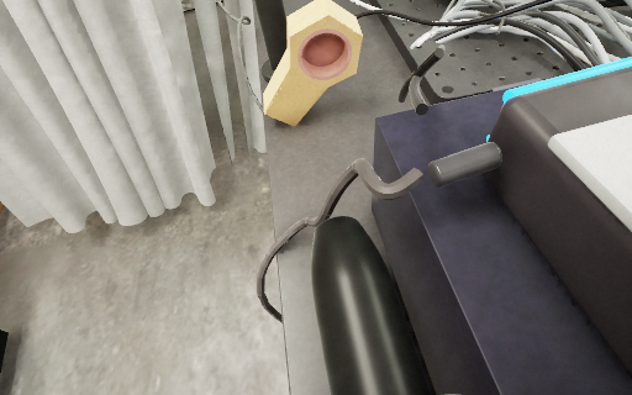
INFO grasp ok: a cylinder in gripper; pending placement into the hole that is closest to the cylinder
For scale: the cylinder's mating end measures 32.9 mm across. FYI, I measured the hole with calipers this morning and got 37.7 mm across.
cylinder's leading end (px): (336, 227)
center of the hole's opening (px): (324, 56)
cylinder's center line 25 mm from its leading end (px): (346, 269)
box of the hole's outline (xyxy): [301, 33, 348, 76]
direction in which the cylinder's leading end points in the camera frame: [-0.18, -0.78, 0.60]
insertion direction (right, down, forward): [-0.11, -0.81, 0.58]
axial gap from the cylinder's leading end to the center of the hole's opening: 155 mm
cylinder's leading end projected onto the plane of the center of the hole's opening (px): (307, 64)

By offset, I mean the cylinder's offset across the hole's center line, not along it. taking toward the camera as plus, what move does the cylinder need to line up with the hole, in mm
+3 mm

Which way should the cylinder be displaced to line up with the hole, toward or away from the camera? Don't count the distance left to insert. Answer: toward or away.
toward

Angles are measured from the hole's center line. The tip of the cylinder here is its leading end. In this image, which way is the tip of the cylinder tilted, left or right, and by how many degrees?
Left, 4 degrees

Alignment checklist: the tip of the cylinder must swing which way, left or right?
right
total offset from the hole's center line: 15 mm
